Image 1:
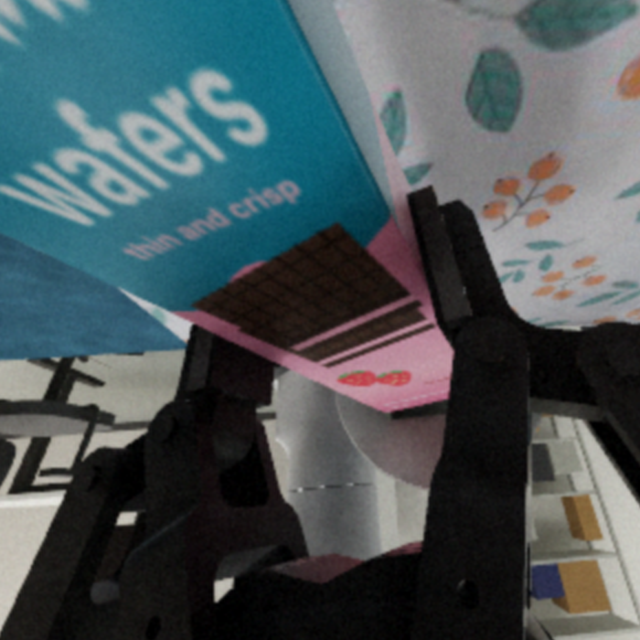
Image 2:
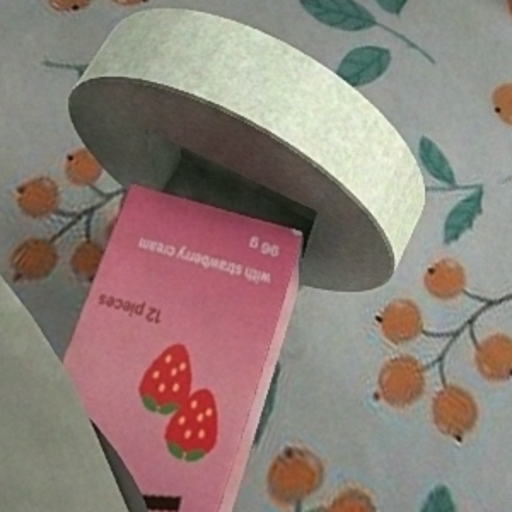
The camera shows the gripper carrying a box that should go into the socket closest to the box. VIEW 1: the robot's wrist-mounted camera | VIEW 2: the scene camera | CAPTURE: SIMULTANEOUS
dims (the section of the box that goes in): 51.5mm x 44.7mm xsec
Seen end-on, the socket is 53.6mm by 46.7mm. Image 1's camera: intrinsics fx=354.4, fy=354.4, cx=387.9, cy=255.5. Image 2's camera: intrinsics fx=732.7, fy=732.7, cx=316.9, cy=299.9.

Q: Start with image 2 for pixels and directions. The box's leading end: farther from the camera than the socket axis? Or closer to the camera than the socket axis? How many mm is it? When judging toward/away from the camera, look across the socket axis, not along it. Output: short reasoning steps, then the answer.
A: Image 2: leading end at [223, 234], socket at [230, 202]
Image 1: leading end at [427, 356], socket at [433, 367]
Let g be the gap along the axis, d the offset away from image 2's camera, and s the offset to the right in image 2
s ≈ 2.8 mm
In image 2 it looks 9.6 mm out along the axis: 0.94 g + 0.34 d = 9.6
In image 1 it looks 5.8 mm out along the axis: 0.28 g + 0.91 d + 0.31 s = 5.8
Solving: g = 9.3 mm, d = 2.6 mm
So: farther, 2.6 mm
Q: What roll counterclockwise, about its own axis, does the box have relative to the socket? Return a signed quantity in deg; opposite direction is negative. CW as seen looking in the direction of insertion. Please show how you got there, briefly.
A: Across its leading end, its midline runs from [143, 212] to [303, 256]
Matched to the socket, that would run from [142, 209] to [302, 259]
So it's rolled about 5° counterclockwise
So: +5
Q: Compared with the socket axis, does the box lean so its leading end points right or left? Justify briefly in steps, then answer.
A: Leading end at [223, 234]
50 mm back along its center line: [169, 389]
If it were straight, that would be at [143, 379]
The difference has a component of 27.1 px right
At about 3.51 px/mm, that's 27.1 / 3.51 = 7.7 mm
Its tail end leans asin(7.7 / 50) = 9° that way, so its leading end points left
So: left
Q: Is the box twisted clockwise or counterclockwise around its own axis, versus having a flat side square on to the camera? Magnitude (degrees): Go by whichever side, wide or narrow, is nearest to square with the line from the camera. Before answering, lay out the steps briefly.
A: Across its leading end, its midline runs from [143, 212] to [303, 256]
Square to the camera, that would run from [142, 205] to [301, 262]
So it's rolled about 12° counterclockwise
So: counterclockwise, 12 degrees
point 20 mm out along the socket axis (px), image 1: [430, 355]
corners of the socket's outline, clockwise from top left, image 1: [381, 331], [476, 319], [496, 409], [386, 420]
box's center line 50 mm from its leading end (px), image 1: [395, 320]
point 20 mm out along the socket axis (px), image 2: [199, 257]
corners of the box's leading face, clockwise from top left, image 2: [128, 179], [305, 228], [301, 279], [156, 238]
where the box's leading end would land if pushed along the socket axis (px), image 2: [236, 209]
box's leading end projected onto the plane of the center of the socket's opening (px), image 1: [428, 361]
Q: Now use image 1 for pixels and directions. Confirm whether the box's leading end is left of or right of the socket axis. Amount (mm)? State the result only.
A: left, 1.8 mm
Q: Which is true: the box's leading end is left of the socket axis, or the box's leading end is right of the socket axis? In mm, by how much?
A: left, 1.8 mm
